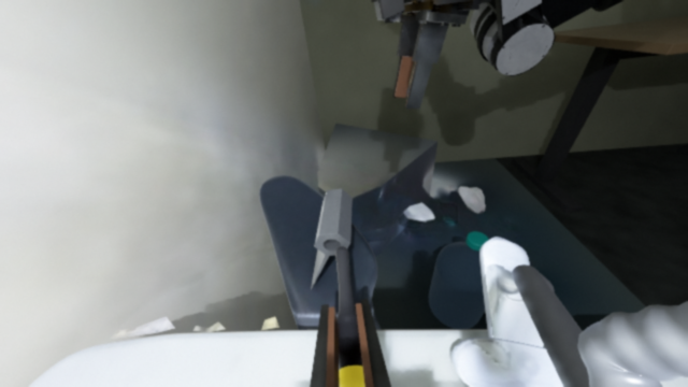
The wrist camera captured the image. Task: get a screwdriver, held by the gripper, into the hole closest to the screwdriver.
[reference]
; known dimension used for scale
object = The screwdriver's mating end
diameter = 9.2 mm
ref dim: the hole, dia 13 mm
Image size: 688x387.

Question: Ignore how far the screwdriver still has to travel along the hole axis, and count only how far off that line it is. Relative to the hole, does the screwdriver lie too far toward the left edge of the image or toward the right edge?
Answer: It lies too far toward the right edge.
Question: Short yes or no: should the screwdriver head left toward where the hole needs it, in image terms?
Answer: Yes
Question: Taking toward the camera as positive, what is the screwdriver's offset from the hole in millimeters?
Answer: 2.9 mm
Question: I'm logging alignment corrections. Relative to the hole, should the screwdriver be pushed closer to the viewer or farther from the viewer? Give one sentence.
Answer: It should be pushed farther from the viewer.
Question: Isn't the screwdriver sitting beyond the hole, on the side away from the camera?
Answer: No
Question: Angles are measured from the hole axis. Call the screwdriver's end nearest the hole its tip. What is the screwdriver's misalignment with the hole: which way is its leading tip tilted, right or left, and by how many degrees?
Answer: Left, 7 degrees
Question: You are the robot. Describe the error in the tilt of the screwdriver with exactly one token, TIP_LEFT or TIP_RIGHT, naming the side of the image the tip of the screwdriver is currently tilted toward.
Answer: TIP_LEFT
